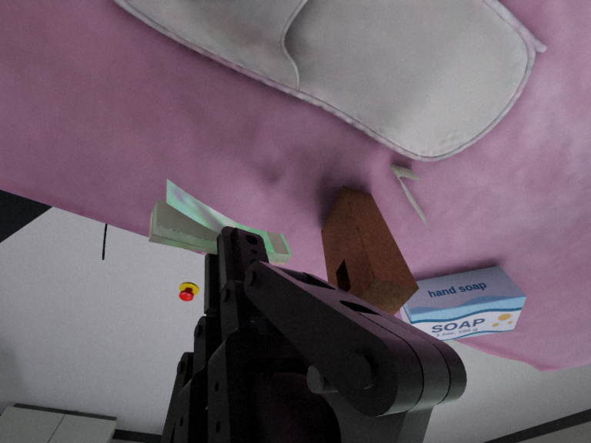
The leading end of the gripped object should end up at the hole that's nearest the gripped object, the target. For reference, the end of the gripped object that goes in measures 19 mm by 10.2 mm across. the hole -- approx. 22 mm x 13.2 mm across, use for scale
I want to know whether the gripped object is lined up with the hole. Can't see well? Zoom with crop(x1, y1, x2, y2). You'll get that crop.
crop(170, 120, 430, 380)
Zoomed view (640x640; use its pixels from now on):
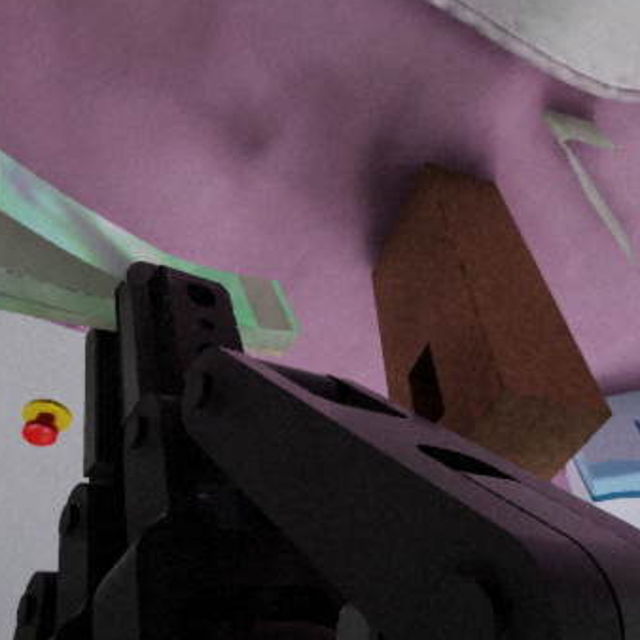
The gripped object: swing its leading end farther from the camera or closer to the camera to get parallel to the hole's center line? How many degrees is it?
27° closer
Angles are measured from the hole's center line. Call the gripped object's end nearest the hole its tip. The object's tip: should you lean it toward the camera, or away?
toward
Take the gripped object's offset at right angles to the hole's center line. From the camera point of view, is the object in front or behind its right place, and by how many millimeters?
Behind, 18 mm
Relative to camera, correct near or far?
Near
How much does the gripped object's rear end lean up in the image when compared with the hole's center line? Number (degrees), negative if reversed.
-1
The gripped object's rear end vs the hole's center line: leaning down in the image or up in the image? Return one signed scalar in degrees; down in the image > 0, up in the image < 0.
1
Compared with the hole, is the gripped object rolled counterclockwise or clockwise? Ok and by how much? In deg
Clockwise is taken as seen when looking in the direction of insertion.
3° counterclockwise
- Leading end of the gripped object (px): (278, 318)
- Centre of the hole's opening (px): (424, 392)
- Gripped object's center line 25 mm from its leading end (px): (196, 298)
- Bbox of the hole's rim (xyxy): [407, 341, 445, 447]
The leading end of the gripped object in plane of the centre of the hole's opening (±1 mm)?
No
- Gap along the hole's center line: 36 mm
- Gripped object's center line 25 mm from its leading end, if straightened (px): (184, 295)
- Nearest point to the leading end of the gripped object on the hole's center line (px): (282, 360)
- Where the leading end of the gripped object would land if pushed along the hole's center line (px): (405, 348)
